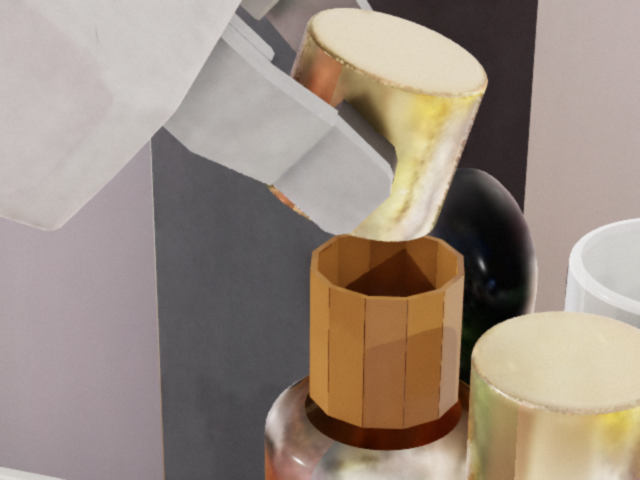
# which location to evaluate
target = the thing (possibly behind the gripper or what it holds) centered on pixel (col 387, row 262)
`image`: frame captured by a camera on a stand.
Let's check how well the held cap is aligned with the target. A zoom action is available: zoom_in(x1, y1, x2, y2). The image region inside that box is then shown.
zoom_in(200, 0, 590, 390)
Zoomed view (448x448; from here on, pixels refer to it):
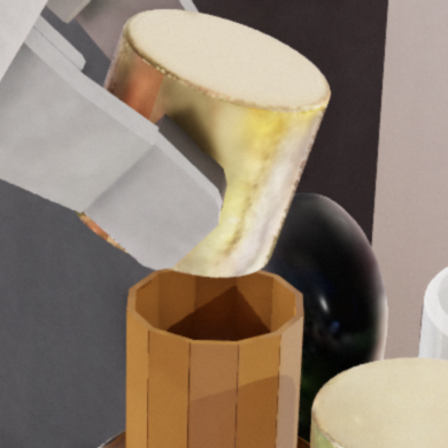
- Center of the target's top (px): (215, 301)
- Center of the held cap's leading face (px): (170, 220)
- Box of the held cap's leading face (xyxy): [68, 167, 271, 278]
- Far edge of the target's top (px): (215, 261)
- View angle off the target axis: 63°
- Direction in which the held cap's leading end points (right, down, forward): [-0.29, 0.84, 0.45]
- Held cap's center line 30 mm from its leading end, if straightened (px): (172, 69)
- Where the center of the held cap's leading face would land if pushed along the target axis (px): (169, 298)
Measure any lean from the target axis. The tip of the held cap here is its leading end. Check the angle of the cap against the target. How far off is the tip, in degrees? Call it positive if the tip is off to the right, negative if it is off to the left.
-17°
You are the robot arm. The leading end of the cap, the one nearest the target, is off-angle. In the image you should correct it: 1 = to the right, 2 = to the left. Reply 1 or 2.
1
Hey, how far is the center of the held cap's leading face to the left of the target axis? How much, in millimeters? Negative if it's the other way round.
8.8
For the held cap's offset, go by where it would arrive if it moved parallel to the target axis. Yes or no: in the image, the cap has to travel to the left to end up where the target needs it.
No
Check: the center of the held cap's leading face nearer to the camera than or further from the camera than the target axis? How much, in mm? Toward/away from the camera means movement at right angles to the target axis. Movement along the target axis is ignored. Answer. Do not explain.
Further, 0.9 mm
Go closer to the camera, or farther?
Closer.
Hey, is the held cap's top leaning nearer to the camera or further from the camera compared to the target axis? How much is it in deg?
Nearer, 1°
